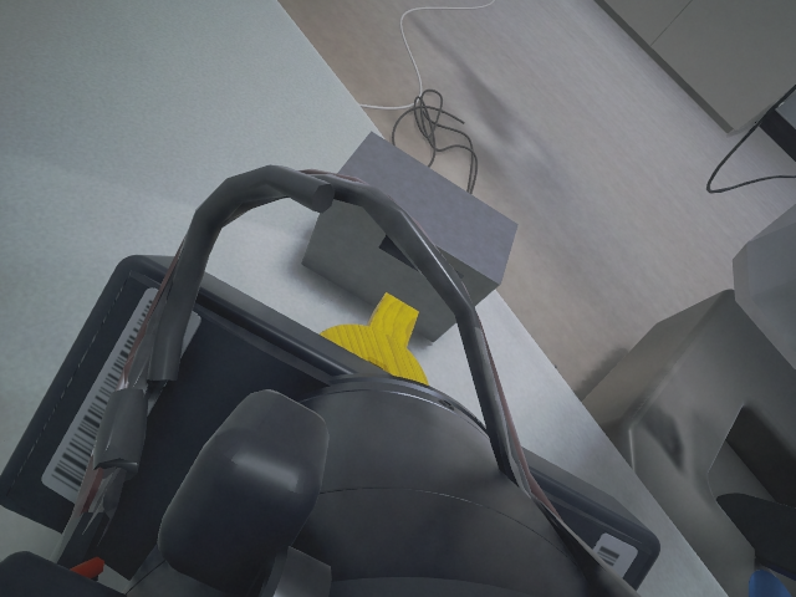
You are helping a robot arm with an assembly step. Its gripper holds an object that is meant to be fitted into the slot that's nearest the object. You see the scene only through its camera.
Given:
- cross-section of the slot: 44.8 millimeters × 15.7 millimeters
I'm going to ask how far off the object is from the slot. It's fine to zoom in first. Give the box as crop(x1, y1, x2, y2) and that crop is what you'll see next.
crop(280, 220, 500, 440)
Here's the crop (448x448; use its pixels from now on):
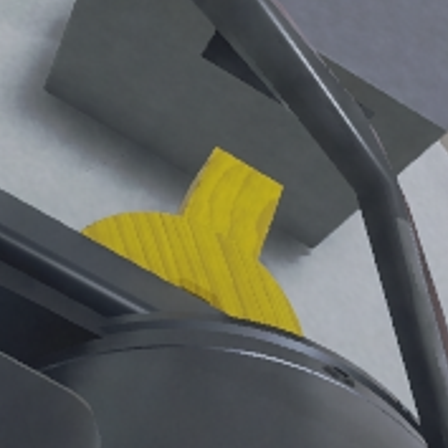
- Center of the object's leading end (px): (236, 185)
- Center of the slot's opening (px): (286, 84)
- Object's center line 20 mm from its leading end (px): (213, 240)
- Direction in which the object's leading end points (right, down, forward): [0.25, -0.57, 0.78]
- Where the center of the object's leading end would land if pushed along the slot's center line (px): (282, 88)
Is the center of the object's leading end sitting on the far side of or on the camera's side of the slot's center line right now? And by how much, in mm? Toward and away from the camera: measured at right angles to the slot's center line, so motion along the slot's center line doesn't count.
2.3 mm to the far side
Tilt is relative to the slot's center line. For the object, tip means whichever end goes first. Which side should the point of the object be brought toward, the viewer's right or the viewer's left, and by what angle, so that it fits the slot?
The viewer's right, 1.7°
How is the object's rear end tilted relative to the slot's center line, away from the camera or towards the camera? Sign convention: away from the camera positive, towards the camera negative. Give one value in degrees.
-14.9
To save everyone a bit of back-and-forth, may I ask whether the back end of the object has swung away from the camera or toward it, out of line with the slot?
Toward
